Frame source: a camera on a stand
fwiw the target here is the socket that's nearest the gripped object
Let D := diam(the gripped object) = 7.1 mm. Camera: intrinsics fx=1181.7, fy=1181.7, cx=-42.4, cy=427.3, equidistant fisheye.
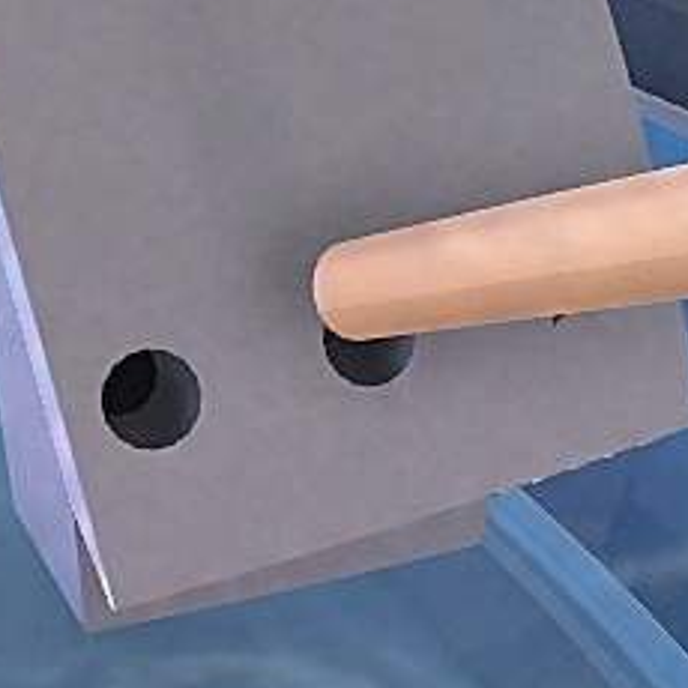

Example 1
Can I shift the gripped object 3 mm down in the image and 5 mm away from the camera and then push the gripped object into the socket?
Not yet. Swing the gripped object's rear end 9° down in the image and 20° toward the camera, pivoting on its leading end. Then make that move, and push it straight in.
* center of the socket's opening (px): (370, 337)
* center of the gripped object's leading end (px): (347, 291)
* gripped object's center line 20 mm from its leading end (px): (550, 255)
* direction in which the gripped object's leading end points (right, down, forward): [-0.34, 0.02, 0.94]
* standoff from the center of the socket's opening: 9 mm
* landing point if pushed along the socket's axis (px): (314, 290)
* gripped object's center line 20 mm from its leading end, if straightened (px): (453, 296)
